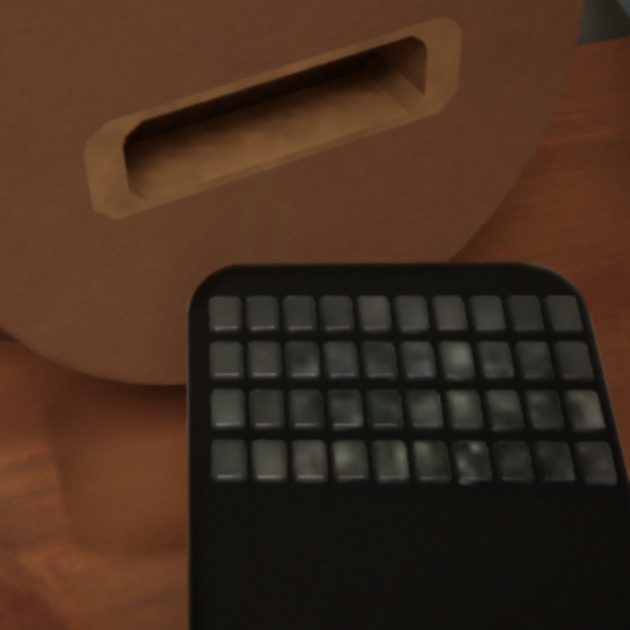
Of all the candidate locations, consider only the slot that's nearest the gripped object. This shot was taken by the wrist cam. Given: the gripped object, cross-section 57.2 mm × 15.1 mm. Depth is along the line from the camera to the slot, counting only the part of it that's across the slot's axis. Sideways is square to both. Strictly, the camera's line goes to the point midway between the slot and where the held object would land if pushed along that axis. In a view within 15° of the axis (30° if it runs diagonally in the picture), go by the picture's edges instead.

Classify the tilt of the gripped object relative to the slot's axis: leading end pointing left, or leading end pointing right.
Right
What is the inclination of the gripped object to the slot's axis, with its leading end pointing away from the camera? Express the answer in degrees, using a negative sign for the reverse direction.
0
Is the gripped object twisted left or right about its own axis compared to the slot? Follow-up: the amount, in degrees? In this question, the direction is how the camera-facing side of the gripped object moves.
Right, 2 deg
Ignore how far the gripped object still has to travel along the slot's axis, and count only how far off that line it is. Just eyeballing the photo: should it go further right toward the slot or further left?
It should go further right.
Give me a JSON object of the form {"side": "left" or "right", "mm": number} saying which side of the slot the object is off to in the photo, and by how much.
{"side": "left", "mm": 5.4}
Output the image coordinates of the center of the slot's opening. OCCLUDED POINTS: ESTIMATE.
[279, 118]
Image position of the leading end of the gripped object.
[376, 280]
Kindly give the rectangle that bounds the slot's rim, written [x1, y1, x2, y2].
[125, 37, 427, 198]
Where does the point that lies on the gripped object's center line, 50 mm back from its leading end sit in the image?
[414, 609]
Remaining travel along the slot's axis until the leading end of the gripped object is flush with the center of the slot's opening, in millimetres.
43.8 mm
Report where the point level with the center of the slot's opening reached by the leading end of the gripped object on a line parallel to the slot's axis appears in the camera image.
[251, 132]
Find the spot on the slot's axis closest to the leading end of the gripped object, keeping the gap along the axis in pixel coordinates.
[409, 262]
